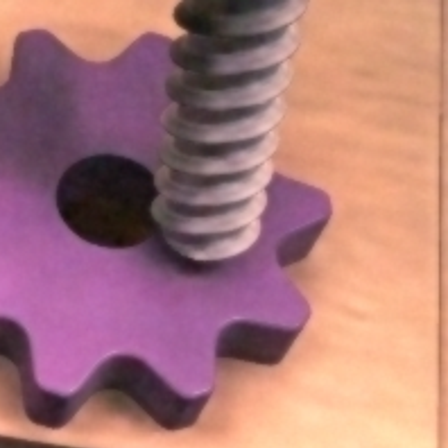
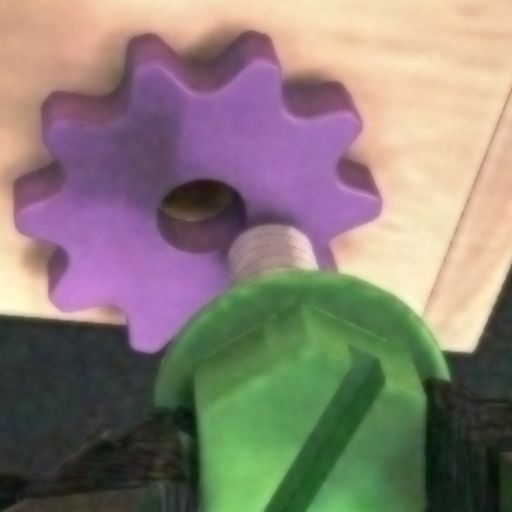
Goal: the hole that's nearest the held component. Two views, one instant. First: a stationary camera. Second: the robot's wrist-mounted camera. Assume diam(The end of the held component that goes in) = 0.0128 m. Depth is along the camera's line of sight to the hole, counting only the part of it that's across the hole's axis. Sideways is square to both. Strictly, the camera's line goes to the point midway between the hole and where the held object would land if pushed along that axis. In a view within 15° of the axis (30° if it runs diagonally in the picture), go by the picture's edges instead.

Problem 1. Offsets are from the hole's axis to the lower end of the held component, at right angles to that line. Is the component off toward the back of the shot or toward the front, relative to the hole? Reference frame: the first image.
Toward the front
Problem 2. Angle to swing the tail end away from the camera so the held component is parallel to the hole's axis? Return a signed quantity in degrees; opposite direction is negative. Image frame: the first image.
-12
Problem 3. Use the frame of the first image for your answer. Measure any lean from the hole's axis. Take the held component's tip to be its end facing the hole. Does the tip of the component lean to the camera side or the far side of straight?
It leans to the camera side, by 12°.
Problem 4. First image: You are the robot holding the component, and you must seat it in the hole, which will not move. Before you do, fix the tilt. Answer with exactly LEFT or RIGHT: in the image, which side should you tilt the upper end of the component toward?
RIGHT
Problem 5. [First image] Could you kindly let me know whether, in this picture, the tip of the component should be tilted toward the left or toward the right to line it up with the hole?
The tip should be tilted toward the left.
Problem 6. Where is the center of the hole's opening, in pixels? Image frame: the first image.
[111, 200]
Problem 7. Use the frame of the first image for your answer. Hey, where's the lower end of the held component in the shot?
[210, 230]
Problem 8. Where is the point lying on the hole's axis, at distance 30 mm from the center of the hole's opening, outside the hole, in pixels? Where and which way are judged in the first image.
[170, 8]
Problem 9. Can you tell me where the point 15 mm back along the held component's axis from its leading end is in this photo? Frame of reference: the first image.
[229, 119]
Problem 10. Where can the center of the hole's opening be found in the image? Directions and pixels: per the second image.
[201, 217]
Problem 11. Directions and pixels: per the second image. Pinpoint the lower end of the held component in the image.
[274, 255]
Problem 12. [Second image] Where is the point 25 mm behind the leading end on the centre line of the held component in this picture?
[290, 326]
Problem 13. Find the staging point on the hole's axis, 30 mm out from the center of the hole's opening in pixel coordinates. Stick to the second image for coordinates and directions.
[230, 352]
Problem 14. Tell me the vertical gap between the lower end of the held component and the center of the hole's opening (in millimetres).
2.4
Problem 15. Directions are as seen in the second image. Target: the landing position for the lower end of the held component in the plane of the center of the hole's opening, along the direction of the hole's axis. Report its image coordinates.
[271, 245]
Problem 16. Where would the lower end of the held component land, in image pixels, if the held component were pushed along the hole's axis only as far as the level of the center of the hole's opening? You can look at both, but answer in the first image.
[205, 242]
